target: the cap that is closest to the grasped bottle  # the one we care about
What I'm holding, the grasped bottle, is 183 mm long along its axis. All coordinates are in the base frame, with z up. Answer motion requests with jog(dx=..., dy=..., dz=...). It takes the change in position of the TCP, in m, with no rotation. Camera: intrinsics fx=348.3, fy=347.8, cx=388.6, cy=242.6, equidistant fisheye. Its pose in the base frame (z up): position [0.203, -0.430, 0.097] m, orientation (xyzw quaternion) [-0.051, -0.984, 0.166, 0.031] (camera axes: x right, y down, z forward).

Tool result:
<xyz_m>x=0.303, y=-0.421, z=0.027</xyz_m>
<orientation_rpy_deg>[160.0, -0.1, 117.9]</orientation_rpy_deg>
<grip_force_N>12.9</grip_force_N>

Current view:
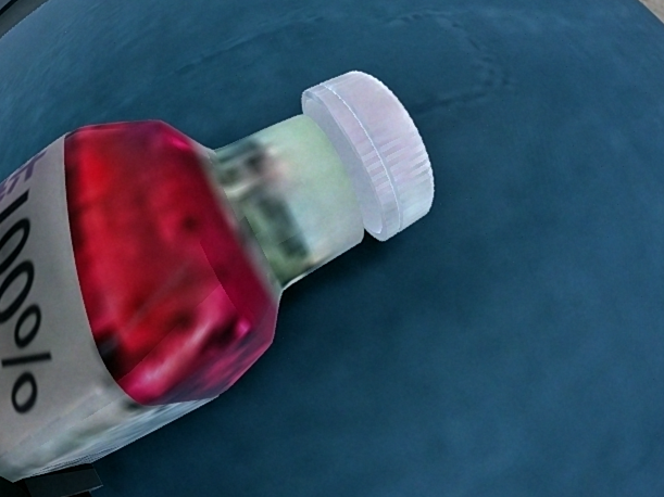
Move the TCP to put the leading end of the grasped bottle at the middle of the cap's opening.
jog(dx=-0.004, dy=-0.002, dz=0.002)
